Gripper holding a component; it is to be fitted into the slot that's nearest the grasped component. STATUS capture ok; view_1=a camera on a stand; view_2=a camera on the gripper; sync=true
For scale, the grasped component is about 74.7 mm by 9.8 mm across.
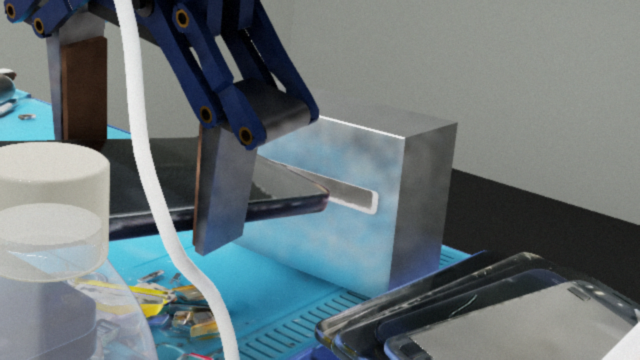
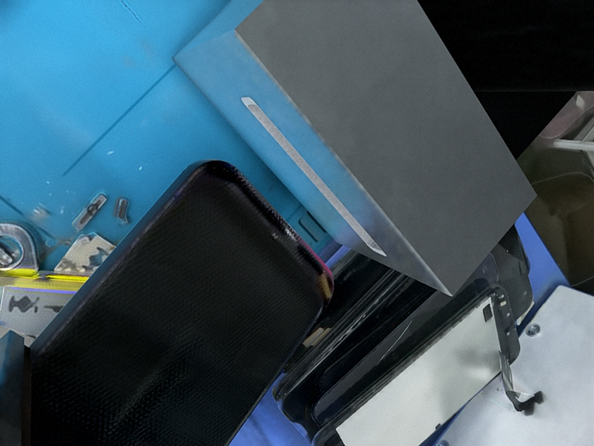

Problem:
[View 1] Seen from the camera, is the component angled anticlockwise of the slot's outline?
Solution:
No

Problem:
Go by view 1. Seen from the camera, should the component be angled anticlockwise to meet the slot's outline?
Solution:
Yes

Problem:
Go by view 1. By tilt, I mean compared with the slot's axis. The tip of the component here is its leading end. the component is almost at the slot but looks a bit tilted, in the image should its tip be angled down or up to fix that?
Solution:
its tip should be angled up.

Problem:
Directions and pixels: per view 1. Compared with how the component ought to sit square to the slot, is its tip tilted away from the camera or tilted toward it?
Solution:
Away from the camera

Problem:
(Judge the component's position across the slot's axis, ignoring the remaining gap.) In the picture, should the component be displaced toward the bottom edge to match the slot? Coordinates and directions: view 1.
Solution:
Yes
